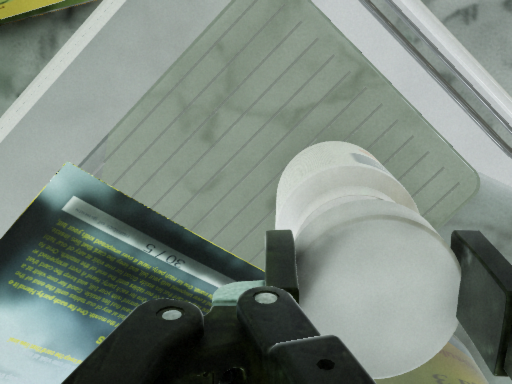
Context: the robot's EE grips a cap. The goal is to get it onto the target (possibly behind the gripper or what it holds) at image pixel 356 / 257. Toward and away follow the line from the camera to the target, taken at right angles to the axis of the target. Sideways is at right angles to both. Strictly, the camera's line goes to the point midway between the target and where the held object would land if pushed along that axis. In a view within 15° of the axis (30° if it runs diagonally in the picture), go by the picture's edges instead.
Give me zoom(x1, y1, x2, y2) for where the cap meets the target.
zoom(232, 104, 512, 384)
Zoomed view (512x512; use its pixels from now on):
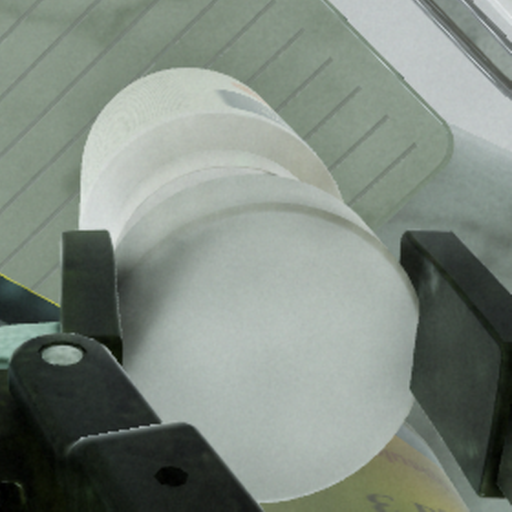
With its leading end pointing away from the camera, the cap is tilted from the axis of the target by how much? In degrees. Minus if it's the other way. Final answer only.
-4
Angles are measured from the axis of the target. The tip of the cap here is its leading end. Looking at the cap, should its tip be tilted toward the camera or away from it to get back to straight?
away
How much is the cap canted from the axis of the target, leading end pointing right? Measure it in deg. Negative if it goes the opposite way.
-1
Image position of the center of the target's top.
(227, 281)
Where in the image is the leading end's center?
(244, 317)
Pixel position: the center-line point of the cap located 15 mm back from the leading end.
(262, 359)
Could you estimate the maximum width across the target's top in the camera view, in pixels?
240 px
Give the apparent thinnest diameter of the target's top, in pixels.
223 px
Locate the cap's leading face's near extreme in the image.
(191, 183)
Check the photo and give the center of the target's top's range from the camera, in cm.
19.5 cm
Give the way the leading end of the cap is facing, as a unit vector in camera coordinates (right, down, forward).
[0.00, -0.26, 0.97]
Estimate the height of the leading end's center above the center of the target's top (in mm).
18.8 mm
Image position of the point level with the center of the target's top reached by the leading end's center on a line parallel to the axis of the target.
(229, 280)
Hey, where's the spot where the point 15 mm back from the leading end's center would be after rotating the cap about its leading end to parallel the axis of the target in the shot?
(258, 354)
